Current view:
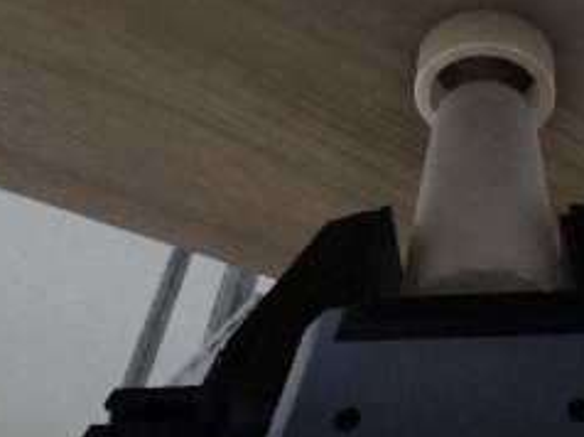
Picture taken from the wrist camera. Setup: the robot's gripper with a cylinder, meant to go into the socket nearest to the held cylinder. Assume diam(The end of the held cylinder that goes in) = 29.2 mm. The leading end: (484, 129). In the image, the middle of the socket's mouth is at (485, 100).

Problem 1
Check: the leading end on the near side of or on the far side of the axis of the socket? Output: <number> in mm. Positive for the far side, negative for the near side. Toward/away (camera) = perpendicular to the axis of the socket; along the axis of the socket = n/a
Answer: 2.6
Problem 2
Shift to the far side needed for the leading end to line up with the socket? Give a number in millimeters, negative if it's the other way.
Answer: -2.6
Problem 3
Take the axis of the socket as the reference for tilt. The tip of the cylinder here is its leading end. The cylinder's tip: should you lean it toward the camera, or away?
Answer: toward
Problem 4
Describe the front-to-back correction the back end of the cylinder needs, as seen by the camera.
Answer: Leaning away from the camera
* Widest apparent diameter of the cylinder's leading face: 102 px
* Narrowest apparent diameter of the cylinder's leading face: 94 px
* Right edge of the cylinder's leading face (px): (535, 130)
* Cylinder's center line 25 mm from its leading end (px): (484, 167)
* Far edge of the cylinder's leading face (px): (483, 174)
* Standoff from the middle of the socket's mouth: 9.0 mm
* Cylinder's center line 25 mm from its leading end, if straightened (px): (482, 198)
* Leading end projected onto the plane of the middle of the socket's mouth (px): (485, 106)
